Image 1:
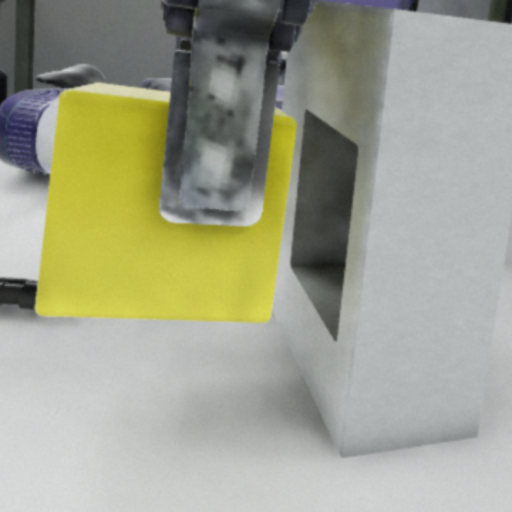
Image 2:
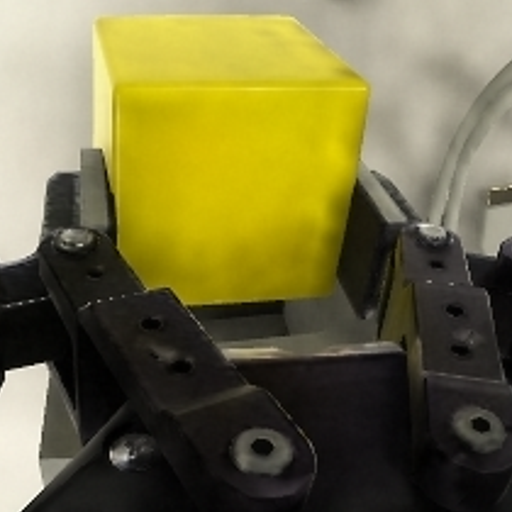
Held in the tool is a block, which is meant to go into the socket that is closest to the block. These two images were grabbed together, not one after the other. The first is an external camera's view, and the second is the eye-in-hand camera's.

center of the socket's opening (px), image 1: x=319, y=214
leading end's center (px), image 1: x=273, y=202
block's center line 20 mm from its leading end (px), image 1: x=194, y=195
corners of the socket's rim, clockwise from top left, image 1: x=305, y=108, x=358, y=146, x=336, y=344, x=289, y=266
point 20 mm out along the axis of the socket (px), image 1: x=245, y=215
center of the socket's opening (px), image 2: x=204, y=282
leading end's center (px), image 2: x=204, y=245
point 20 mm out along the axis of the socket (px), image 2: x=202, y=212
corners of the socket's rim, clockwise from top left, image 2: x=105, y=242, x=285, y=226, x=327, y=331, x=100, y=352
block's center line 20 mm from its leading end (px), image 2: x=210, y=170
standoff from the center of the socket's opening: 12.9 mm
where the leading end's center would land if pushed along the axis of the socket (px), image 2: x=205, y=290
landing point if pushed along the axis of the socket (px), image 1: x=320, y=202

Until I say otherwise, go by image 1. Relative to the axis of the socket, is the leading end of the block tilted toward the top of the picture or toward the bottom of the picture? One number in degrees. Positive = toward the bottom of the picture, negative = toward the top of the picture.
5

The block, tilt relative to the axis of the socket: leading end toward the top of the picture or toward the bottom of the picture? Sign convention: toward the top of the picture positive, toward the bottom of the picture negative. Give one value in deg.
-5

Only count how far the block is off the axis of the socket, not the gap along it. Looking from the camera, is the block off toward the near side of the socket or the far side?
Near side

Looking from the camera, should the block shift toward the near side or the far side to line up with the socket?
Far side

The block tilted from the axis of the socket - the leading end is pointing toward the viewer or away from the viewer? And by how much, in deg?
5° toward

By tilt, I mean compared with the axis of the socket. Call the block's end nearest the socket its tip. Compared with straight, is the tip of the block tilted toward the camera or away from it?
The tip is tilted 5° toward the camera.

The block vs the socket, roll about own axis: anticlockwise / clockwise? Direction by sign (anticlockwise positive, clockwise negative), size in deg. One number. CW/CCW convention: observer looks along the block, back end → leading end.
6

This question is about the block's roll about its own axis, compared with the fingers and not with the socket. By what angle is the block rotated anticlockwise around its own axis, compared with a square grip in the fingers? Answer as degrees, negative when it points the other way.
3

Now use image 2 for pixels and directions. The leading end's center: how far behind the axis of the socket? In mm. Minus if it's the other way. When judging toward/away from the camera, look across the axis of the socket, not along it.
-3.5

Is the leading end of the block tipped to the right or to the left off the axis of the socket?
left

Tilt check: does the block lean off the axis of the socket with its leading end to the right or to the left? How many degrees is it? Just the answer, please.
7° left
